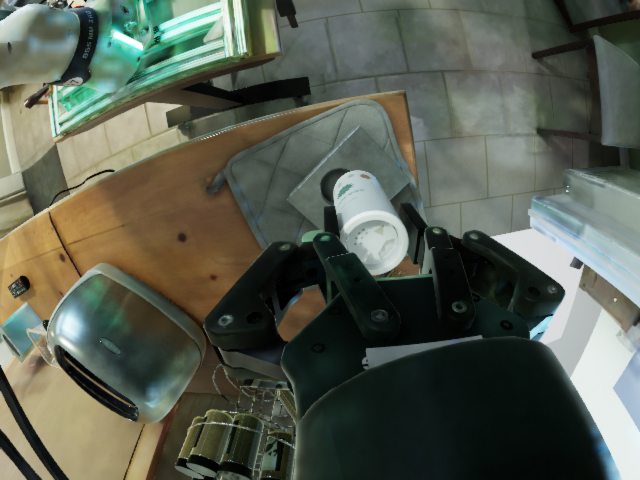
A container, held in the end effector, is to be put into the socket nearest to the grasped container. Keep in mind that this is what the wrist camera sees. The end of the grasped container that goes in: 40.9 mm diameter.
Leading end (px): (357, 193)
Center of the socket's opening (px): (340, 188)
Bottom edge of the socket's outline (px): (339, 207)
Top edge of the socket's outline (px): (340, 168)
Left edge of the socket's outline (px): (319, 188)
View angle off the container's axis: 20°
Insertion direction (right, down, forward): [0.04, -0.40, 0.91]
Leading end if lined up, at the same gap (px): (342, 207)
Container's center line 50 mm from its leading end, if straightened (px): (364, 211)
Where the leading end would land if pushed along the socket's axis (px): (351, 177)
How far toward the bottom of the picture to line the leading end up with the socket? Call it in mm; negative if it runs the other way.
+12.7
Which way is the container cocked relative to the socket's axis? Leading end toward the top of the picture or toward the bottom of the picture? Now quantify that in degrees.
Up, 5°
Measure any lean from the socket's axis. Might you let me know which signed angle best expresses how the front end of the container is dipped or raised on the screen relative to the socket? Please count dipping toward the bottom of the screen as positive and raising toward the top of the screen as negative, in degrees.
-5°
